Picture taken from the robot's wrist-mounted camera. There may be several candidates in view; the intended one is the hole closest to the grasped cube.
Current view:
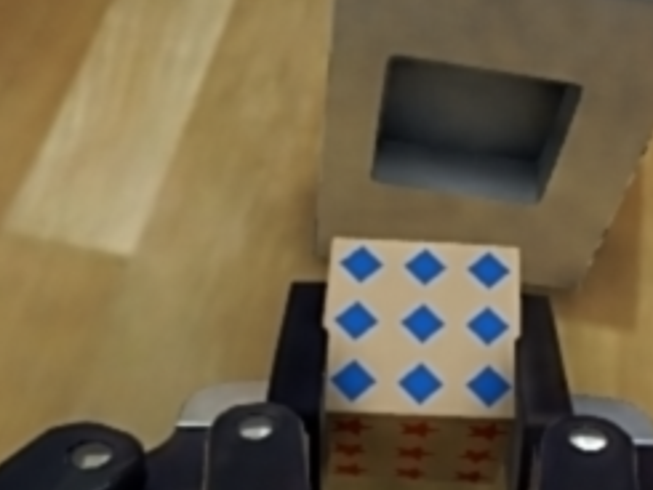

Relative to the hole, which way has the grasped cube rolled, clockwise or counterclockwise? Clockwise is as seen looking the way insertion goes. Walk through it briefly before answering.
Across its leading end, its midline runs from (336, 277) to (510, 290)
Matched to the hole, that would run from (336, 273) to (509, 293)
So it's rolled about 5° counterclockwise
Answer: Counterclockwise
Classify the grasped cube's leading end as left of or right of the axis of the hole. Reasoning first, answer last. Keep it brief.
Leading end at (423, 283), hole at (470, 136)
Gap along the axis ≈ 28.9 mm
Pushed straight in, it lands at (433, 156)
Its miss has a component of 36.4 px left
Scale that way ≈ 5.41 px/mm
Offset = 36.4 / 5.41 = 6.7 mm
Answer: Left
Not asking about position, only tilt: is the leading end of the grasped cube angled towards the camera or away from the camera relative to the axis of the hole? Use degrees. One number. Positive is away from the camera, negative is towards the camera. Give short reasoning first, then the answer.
If it were straight, the grasped cube would be seen about 56° from end-on
It's seen about 60° from end-on
Its back end leans 60 - 56 = 4° away from the camera, so its leading end points towards the camera
Answer: -4
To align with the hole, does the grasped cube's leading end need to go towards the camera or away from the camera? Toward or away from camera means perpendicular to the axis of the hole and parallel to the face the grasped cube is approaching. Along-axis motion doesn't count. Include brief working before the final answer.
Leading end at (423, 283), hole at (470, 136)
Gap along the axis ≈ 28.9 mm
Pushed straight in, it lands at (433, 156)
Its miss has a component of 22.6 px away from the camera
Scale that way ≈ 3.68 px/mm
Offset = 22.6 / 3.68 = 6.1 mm
Answer: Towards
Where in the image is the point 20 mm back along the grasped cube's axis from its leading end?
(416, 390)
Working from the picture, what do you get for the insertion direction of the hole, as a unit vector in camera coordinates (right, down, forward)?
[0.03, -0.84, 0.53]
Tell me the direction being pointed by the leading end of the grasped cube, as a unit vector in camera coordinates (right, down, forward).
[0.04, -0.89, 0.46]
